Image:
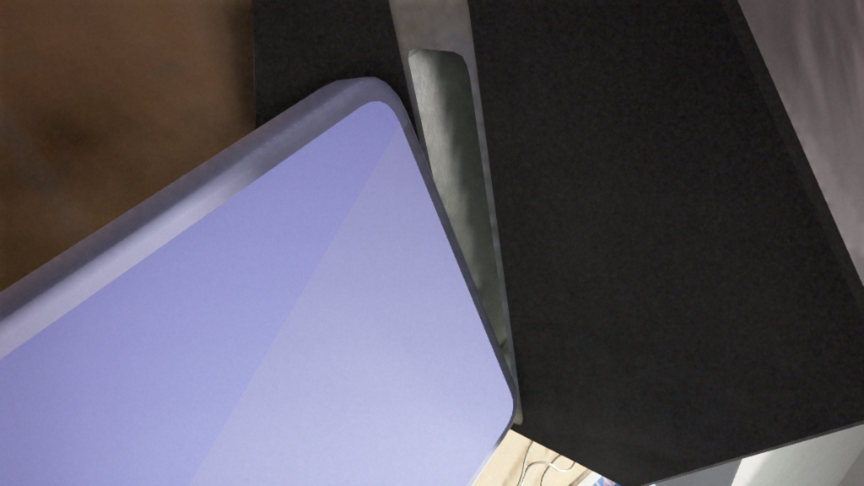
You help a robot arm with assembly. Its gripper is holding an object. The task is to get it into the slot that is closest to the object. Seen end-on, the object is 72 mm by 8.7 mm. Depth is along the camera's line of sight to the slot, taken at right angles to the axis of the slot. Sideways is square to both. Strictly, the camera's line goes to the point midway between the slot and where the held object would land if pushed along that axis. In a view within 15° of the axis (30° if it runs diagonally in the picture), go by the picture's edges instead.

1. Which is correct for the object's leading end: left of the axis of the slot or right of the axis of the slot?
Left

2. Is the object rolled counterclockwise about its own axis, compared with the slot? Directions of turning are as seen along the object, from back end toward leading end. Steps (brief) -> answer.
Across its leading end, its midline runs from [376, 77] to [507, 394]
Matched to the slot, that would run from [413, 78] to [479, 381]
So it's rolled about 12° counterclockwise
Answer: Yes

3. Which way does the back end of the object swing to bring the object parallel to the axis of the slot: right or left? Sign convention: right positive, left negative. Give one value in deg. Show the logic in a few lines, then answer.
Leading end at [454, 264]
30 mm back along its center line: [332, 396]
If it were straight, that would be at [336, 398]
The difference has a component of 5.0 px left
At about 7.11 px/mm, that's 5.0 / 7.11 = 0.7 mm
Its back end leans asin(0.7 / 30) = 1° that way, so its leading end points right
Answer: 1

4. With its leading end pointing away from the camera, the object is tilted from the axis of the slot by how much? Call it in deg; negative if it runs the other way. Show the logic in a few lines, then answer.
If it were straight, the object would be seen about 56° from end-on
It's seen about 58° from end-on
Its back end leans 58 - 56 = 2° away from the camera, so its leading end points towards the camera
Answer: -2

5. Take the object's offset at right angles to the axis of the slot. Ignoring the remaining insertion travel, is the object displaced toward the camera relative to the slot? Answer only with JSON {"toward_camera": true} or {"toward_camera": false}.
{"toward_camera": false}

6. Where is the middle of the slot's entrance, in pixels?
[472, 263]

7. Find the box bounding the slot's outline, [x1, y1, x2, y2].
[405, 47, 515, 401]

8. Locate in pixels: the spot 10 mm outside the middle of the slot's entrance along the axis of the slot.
[438, 303]

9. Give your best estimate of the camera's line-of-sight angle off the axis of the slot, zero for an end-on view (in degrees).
55°

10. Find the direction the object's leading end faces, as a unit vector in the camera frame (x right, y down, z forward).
[0.60, -0.60, 0.53]

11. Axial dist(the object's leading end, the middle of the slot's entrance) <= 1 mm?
Yes

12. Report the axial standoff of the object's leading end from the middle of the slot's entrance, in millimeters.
0.4 mm

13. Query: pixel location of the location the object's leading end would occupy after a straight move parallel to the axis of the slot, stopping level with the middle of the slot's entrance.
[455, 263]
